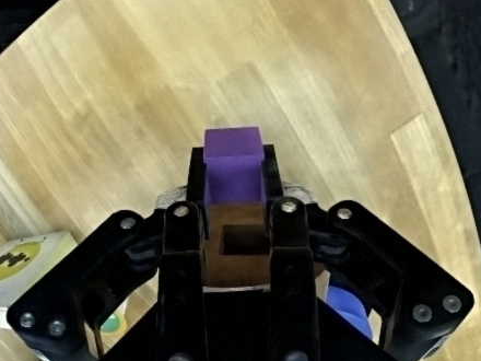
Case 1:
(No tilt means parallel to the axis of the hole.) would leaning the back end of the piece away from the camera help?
yes

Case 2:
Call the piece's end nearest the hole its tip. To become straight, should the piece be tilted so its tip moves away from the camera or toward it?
It should be tilted so its tip moves toward the camera.

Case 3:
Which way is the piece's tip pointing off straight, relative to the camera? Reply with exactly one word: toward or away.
away

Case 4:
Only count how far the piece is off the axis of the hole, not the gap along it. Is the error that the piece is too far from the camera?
No

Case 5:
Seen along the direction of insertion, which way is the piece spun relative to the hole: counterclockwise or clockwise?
It's spun counterclockwise.

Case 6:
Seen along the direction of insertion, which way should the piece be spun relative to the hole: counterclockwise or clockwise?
It should be spun clockwise.

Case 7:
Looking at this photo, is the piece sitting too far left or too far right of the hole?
It's sitting too far left.

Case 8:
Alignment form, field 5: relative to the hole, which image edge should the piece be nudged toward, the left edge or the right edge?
Right edge
